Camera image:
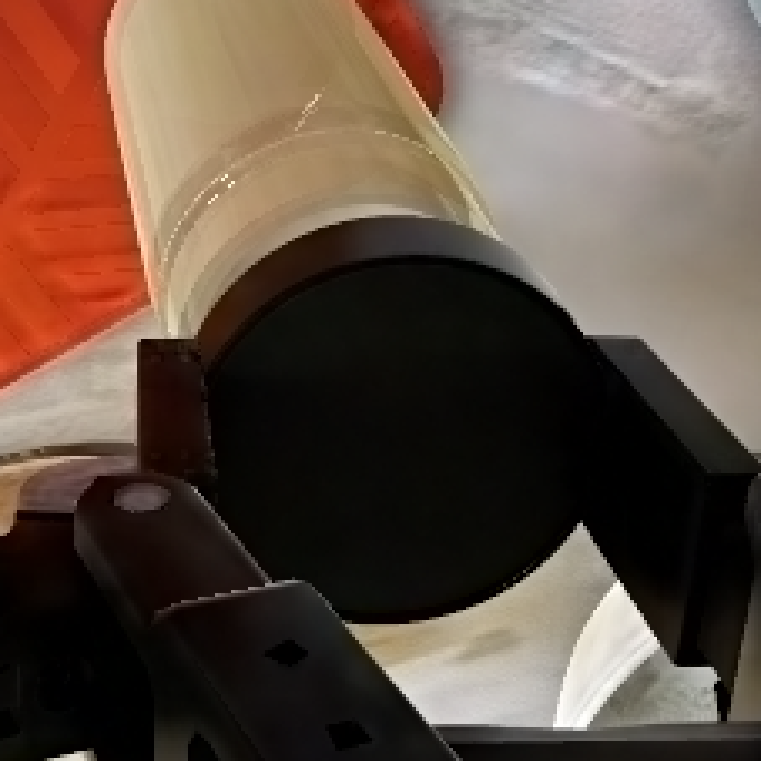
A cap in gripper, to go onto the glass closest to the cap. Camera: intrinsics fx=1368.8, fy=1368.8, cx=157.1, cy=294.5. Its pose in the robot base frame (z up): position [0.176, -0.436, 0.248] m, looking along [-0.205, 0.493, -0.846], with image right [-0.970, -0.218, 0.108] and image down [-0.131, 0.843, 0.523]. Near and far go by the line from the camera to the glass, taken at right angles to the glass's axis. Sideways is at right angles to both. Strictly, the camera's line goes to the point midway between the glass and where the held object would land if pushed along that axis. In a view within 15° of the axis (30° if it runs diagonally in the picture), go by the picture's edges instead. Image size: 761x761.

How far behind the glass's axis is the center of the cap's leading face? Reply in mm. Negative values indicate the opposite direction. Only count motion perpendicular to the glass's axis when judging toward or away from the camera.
3.7
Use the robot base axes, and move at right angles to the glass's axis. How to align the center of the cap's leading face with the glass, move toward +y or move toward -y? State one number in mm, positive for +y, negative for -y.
-2.8
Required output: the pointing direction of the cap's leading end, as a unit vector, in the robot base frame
[-0.11, 0.11, -0.99]
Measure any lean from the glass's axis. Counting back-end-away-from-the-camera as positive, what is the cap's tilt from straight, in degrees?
-8.6 degrees
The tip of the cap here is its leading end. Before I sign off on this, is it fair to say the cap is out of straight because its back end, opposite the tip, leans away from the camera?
No
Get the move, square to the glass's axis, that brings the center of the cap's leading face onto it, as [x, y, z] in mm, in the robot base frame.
[2.5, -2.8, 0.0]
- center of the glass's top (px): (350, 339)
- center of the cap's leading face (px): (380, 402)
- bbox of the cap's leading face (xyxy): [179, 214, 579, 569]
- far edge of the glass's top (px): (401, 463)
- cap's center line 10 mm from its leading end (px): (395, 444)
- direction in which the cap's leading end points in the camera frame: [-0.03, -0.41, 0.91]
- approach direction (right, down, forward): [-0.11, -0.52, 0.85]
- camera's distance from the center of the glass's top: 17.6 cm
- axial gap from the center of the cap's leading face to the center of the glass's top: 9.3 mm
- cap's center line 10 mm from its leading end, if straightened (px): (401, 452)
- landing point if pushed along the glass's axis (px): (362, 359)
